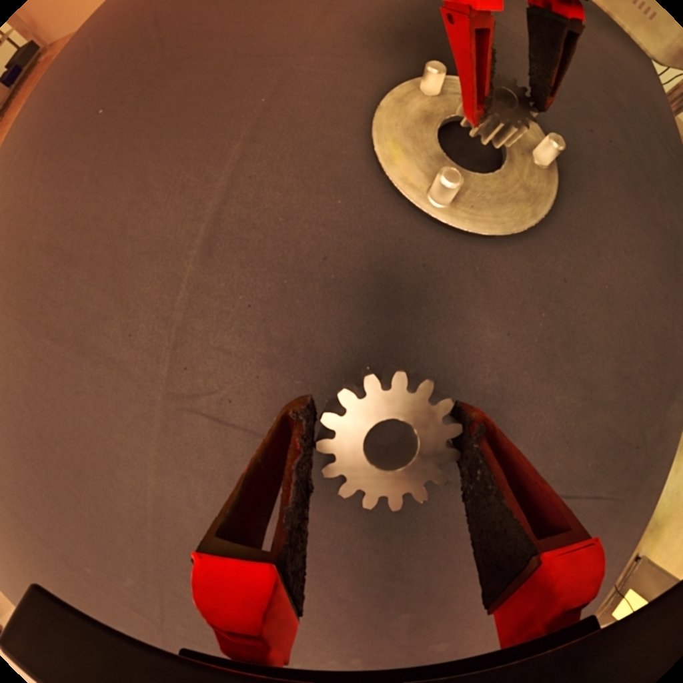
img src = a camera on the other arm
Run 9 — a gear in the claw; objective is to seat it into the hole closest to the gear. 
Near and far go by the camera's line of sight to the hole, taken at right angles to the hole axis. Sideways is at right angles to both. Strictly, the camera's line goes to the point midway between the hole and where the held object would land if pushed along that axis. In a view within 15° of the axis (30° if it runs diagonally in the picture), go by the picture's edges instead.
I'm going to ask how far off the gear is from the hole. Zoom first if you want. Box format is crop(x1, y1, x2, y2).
crop(410, 70, 570, 230)
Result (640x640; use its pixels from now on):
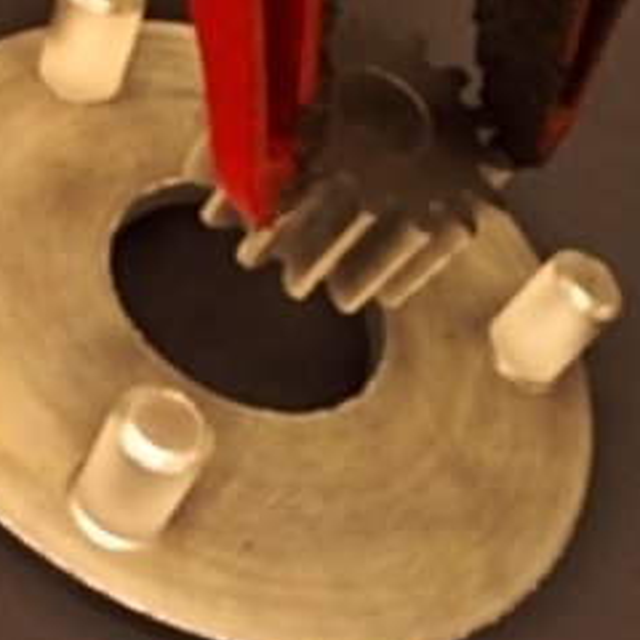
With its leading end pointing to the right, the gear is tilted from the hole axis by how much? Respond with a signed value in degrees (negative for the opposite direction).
-5
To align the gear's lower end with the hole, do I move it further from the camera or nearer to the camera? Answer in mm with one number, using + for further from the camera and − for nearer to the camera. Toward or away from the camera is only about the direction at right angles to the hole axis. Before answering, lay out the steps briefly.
Leading end at (311, 194), hole at (252, 288)
Gap along the axis ≈ 27.9 mm
Pushed straight in, it lands at (255, 290)
Its miss has a component of 0.6 px nearer to the camera
Scale that way ≈ 4.03 px/mm
Offset = 0.6 / 4.03 = 0.1 mm
Final answer: 0.1
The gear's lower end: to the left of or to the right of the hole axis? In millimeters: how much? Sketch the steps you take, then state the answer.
Leading end at (311, 194), hole at (252, 288)
Gap along the axis ≈ 27.9 mm
Pushed straight in, it lands at (255, 290)
Its miss has a component of 3.1 px to the right
Scale that way ≈ 5.97 px/mm
Offset = 3.1 / 5.97 = 0.5 mm
Final answer: Right, 0.5 mm
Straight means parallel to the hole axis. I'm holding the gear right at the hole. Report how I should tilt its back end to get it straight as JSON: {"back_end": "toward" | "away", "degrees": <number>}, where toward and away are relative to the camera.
{"back_end": "away", "degrees": 4}
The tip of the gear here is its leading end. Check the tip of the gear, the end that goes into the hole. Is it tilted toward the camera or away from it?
Away from it
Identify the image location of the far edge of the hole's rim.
(301, 206)
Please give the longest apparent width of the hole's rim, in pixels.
301 px
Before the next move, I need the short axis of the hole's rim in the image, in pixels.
204 px
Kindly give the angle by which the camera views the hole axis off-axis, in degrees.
42°
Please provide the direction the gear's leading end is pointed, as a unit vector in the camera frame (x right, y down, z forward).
[-0.01, -0.11, 0.99]
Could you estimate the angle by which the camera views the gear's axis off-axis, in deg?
43°
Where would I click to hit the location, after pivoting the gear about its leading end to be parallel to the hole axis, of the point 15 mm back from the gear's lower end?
(346, 136)
